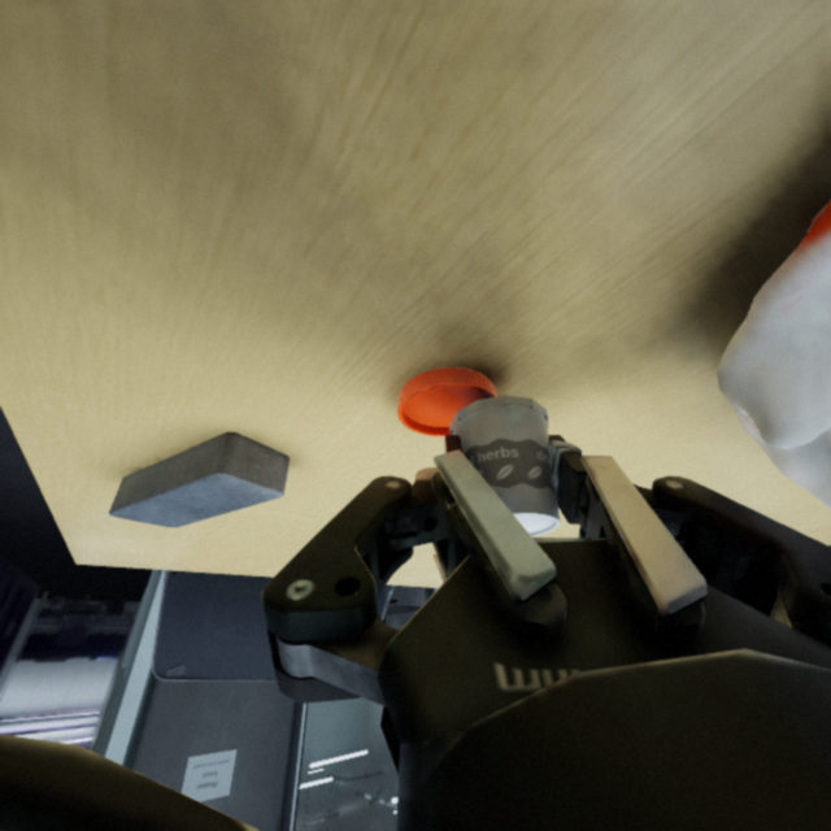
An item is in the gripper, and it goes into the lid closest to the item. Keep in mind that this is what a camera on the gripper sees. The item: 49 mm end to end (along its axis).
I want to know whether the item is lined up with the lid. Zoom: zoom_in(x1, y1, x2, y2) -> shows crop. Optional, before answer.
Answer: zoom_in(370, 210, 750, 590)
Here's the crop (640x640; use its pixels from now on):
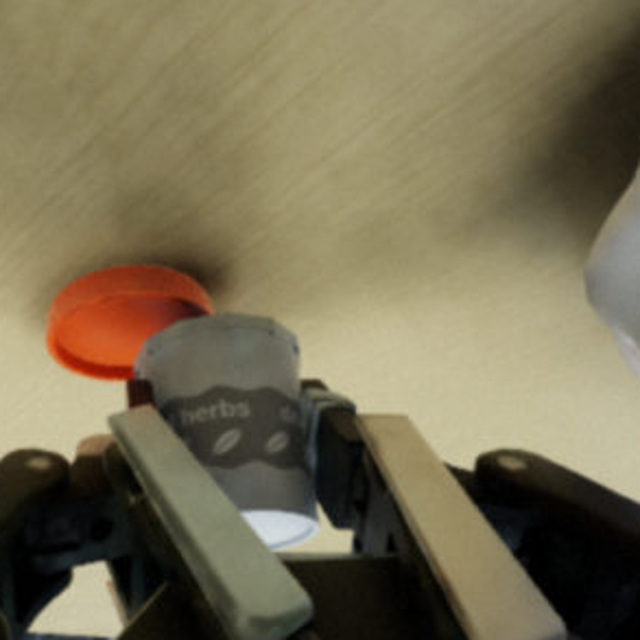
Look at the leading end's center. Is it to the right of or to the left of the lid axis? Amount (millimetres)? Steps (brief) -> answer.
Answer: Leading end at [215, 359], lid at [130, 342]
Gap along the axis ≈ 12.2 mm
Pushed straight in, it lands at [209, 323]
Its miss has a component of 80.1 px to the right
Scale that way ≈ 3.4 px/mm
Offset = 80.1 / 3.4 = 23.6 mm
Final answer: 23.6 mm right
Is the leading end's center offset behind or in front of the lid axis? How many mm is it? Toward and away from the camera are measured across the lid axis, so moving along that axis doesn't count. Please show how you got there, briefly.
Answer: Leading end at [215, 359], lid at [130, 342]
Gap along the axis ≈ 12.2 mm
Pushed straight in, it lands at [209, 323]
Its miss has a component of 9.9 px toward the viewer
Scale that way ≈ 1.78 px/mm
Offset = 9.9 / 1.78 = 5.6 mm
Final answer: 5.6 mm in front
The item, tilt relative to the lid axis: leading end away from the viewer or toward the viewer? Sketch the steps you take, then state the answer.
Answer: Leading end at [215, 359]
30 mm back along its center line: [229, 459]
If it were straight, that would be at [230, 460]
The difference has a component of 1.2 px toward the viewer
At about 1.4 px/mm, that's 1.2 / 1.4 = 0.9 mm
Its tail end leans asin(0.9 / 30) = 2° that way, so its leading end points away from the viewer
Final answer: Away
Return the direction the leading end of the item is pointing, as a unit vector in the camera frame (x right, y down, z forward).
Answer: [0.00, -0.84, 0.54]
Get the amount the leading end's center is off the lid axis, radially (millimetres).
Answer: 24.2
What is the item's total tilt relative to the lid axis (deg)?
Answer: 2
